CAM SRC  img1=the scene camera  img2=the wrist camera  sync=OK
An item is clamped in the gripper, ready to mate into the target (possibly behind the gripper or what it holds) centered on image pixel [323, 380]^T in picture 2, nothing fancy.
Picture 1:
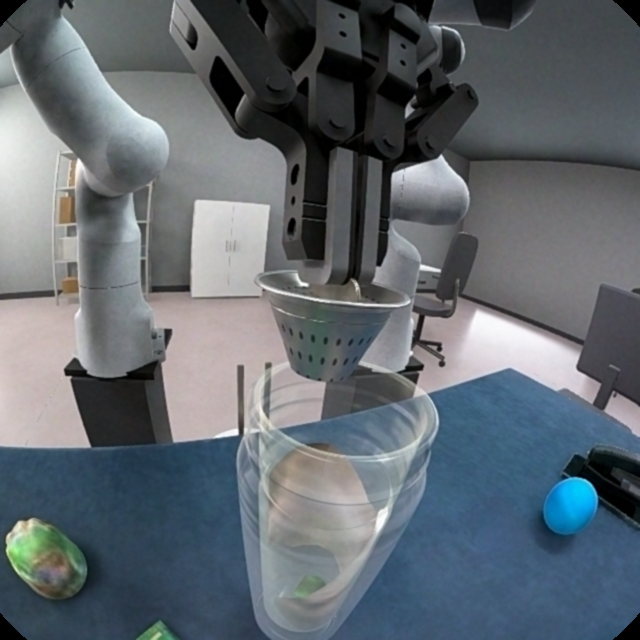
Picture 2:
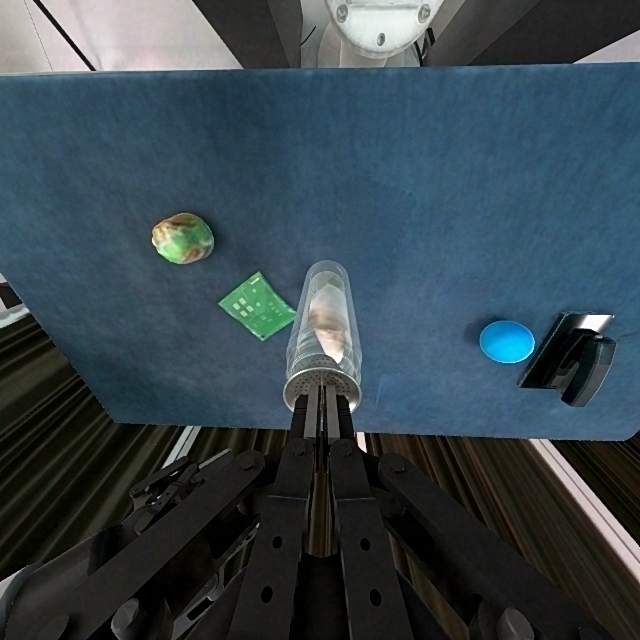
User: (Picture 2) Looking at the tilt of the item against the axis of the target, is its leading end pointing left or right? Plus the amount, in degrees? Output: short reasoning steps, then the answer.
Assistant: Leading end at (322, 365)
30 mm back along its center line: (322, 401)
If it were straight, that would be at (321, 401)
The difference has a component of 1.0 px right
At about 1.73 px/mm, that's 1.0 / 1.73 = 0.6 mm
Its rear end leans asin(0.6 / 30) = 1° that way, so its leading end points left
=> 1 degree left
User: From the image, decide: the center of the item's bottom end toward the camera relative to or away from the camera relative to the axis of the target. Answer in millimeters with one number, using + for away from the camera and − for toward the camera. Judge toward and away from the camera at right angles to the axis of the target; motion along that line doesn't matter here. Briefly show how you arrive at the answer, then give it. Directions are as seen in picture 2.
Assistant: Picture 2: leading end at (322, 365), target at (323, 380)
Picture 1: leading end at (320, 366), target at (345, 396)
Let g be the gap along the axis, d the offset away from picture 2's camera, and s the offset to the right in picture 2
s ≈ -0.7 mm
In picture 2 it looks -9.6 mm out along the axis: 0.72 g + 0.7 d = -9.6
In picture 1 it looks 7.9 mm out along the axis: 0.86 g - 0.42 d + 0.3 s = 7.9
Solving: g = 1.8 mm, d = -15.6 mm
=> -15.6
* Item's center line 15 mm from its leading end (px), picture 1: (327, 323)
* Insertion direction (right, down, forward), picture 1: [-0.12, 0.95, 0.30]
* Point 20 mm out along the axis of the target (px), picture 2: (322, 402)
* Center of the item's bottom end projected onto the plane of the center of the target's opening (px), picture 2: (322, 364)
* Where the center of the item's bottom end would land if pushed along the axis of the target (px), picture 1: (320, 371)
